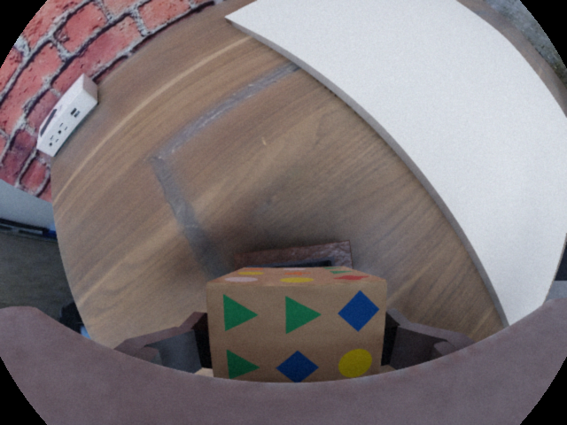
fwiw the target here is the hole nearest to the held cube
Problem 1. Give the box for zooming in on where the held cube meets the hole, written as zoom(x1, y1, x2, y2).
zoom(220, 220, 400, 400)
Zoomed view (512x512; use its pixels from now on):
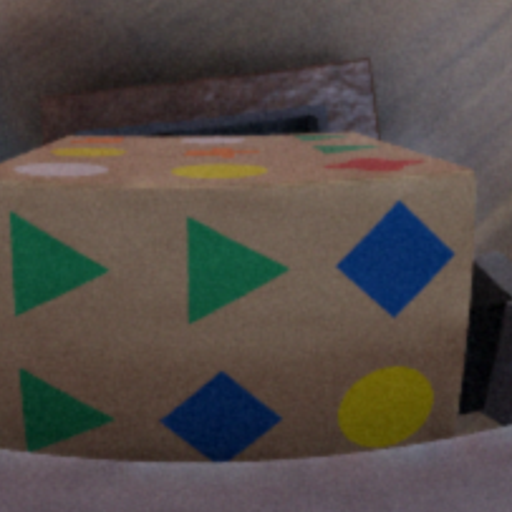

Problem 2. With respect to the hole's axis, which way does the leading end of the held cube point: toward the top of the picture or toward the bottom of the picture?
up

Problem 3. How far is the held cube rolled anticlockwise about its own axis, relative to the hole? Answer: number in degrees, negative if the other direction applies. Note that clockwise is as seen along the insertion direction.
-6

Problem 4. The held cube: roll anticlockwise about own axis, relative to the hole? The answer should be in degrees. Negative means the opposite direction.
-6

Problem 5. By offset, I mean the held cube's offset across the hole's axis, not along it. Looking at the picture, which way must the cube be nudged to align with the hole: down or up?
Down

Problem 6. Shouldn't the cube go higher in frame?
No
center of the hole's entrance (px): (213, 242)
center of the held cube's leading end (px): (212, 274)
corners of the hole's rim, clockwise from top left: (84, 139), (317, 114), (338, 333), (111, 354)
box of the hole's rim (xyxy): [84, 114, 338, 354]
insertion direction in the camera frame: [0.07, 0.20, 0.98]

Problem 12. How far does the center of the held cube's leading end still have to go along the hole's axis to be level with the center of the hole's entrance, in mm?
Can't tell exactly when looking along the axis: about 29 to 46 mm. A side view would help.
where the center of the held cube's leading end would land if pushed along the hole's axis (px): (215, 238)
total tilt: 3°
